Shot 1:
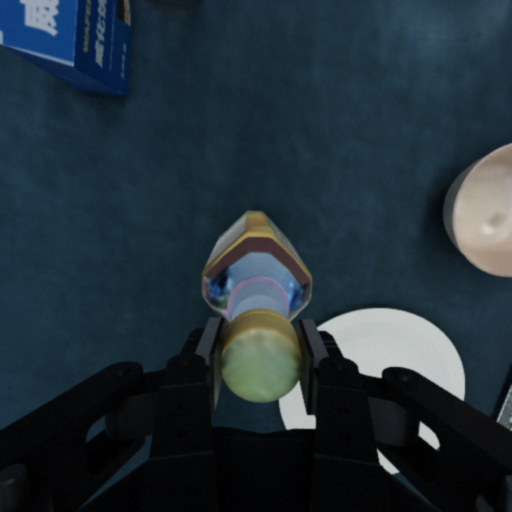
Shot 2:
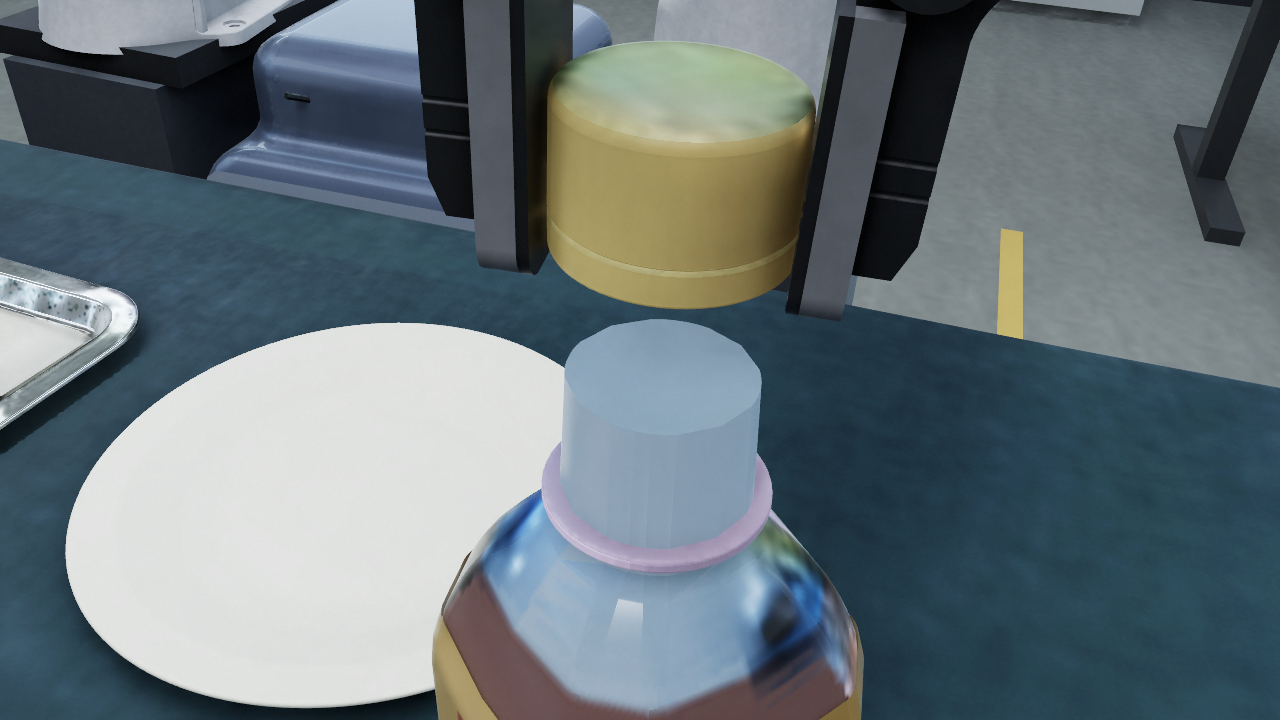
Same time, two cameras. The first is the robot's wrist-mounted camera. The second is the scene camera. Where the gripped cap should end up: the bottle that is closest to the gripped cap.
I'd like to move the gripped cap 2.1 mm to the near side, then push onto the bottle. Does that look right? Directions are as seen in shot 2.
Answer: Yes. It's already straight, so go ahead.
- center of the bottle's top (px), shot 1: (259, 321)
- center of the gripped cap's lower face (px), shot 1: (260, 342)
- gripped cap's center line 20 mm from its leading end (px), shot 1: (261, 365)
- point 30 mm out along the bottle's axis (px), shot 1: (260, 349)
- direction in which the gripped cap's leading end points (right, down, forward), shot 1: [0.00, -0.19, 0.98]
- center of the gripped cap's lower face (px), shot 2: (672, 241)
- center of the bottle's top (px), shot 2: (663, 372)
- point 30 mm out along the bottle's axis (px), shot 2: (676, 171)
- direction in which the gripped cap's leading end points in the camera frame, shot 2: [-0.05, 0.81, 0.59]
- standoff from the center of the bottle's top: 19.2 mm
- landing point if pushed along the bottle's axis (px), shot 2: (664, 363)
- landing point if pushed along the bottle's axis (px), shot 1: (259, 325)
